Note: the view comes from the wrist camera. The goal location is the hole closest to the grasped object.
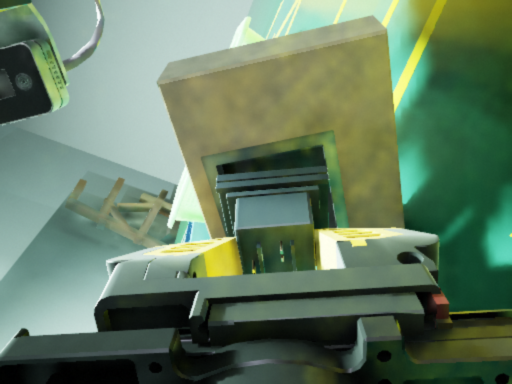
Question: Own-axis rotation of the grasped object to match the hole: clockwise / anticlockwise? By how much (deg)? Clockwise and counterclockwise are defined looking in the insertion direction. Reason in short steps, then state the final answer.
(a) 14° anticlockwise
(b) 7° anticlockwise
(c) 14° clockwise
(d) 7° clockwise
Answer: Across its leading end, its midline runs from [225, 216] to [327, 208]
Matched to the hole, that would run from [226, 220] to [327, 203]
So it's rolled about 7° clockwise
So: b
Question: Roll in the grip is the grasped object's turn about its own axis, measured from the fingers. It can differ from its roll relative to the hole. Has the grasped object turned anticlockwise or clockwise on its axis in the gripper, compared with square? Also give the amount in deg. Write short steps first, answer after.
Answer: Across its leading end, its midline runs from [225, 216] to [327, 208]
Square in the fingers, that would run from [225, 216] to [327, 208]
So it's rolled about 0°
So: 0°
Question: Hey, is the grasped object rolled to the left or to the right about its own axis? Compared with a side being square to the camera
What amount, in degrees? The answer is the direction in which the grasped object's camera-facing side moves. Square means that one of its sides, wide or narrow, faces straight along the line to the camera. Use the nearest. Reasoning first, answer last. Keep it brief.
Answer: Across its leading end, its midline runs from [225, 216] to [327, 208]
Square to the camera, that would run from [225, 214] to [327, 210]
So it's rolled about 3° to the left
So: 3° left
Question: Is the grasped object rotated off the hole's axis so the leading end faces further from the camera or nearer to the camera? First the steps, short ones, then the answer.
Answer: If it were straight, the grasped object would be seen about 33° from end-on
It's seen about 42° from end-on
Its back end leans 42 - 33 = 9° further from the camera, so its leading end points nearer to the camera
So: Nearer
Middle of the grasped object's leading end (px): [276, 212]
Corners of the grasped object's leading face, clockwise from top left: [216, 174], [326, 165], [328, 245], [233, 252]
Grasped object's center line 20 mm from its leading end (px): [277, 247]
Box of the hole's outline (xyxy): [215, 144, 339, 253]
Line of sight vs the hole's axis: 32°
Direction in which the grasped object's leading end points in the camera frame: [0.01, -0.64, 0.77]
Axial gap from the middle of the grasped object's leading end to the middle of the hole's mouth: 9.3 mm
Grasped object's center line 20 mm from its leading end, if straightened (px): [277, 241]
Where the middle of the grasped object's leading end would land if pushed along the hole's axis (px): [275, 200]
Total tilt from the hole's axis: 9°
